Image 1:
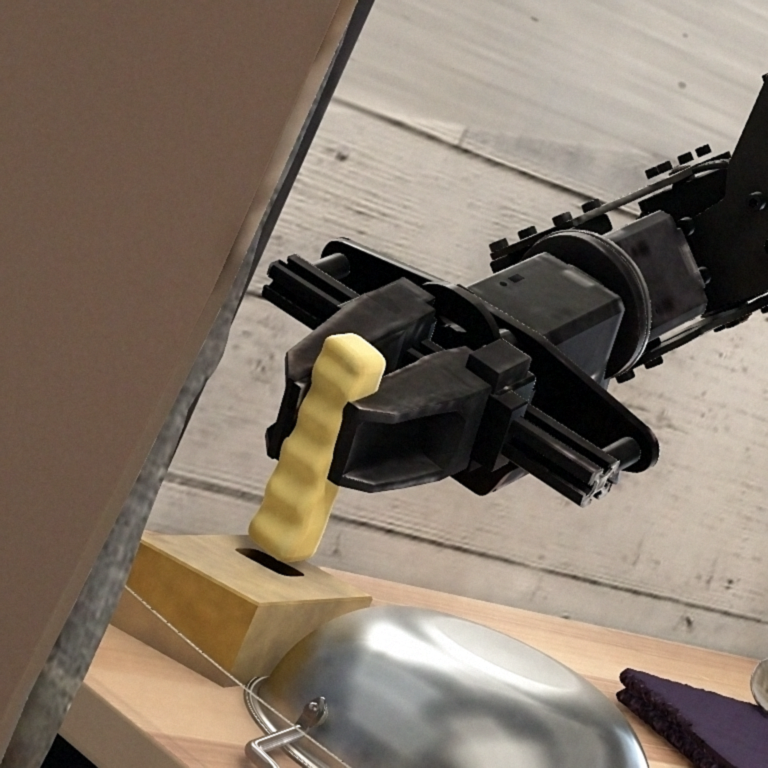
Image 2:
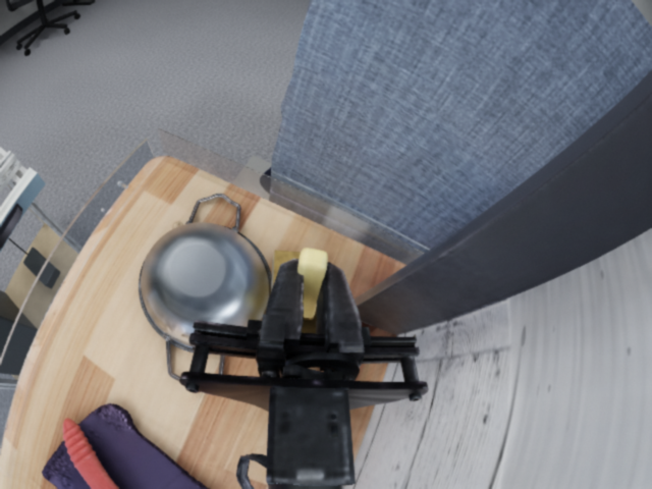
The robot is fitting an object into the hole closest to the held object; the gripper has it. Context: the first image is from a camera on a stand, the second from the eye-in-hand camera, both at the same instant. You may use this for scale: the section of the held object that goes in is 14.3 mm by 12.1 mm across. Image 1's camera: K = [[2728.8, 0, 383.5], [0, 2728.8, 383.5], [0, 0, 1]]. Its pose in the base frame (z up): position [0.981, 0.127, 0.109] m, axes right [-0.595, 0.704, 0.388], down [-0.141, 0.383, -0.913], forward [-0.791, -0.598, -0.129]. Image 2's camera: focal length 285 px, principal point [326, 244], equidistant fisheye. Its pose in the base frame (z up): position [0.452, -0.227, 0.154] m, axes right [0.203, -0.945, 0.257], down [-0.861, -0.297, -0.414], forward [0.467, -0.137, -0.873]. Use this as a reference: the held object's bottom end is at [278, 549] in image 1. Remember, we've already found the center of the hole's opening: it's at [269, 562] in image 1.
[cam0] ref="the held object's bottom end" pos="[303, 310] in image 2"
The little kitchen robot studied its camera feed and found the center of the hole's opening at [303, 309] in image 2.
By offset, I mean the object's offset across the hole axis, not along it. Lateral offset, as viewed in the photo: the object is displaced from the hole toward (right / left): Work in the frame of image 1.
Right
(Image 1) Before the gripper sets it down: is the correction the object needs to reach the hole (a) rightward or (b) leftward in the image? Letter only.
b
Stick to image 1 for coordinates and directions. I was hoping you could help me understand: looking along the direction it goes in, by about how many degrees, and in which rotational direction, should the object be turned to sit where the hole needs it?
10° counterclockwise
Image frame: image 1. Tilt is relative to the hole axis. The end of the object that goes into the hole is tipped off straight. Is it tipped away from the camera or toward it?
away
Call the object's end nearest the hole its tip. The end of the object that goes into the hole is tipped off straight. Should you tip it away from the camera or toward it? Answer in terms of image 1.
toward
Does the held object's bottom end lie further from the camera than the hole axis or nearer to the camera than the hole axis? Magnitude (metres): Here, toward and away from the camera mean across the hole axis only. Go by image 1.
further, 0.0007 m
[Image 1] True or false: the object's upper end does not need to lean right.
false
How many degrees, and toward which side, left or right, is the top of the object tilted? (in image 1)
2 degrees, left
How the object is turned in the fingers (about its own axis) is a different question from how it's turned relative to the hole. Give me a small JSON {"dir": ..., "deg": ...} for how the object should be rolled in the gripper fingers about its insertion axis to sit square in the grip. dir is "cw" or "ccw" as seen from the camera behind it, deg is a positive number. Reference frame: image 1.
{"dir": "ccw", "deg": 6}
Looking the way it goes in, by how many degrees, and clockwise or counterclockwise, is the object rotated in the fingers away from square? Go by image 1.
It's rotated 6° clockwise away from square.
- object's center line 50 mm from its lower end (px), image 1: [350, 362]
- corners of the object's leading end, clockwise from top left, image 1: [242, 536], [274, 529], [314, 561], [281, 568]
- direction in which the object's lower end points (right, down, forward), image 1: [-0.34, 0.85, 0.40]
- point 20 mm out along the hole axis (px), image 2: [309, 302]
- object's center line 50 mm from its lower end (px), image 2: [313, 262]
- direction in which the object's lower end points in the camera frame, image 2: [-0.16, 0.64, 0.75]
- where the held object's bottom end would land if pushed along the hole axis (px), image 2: [302, 311]
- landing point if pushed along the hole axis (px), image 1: [272, 562]
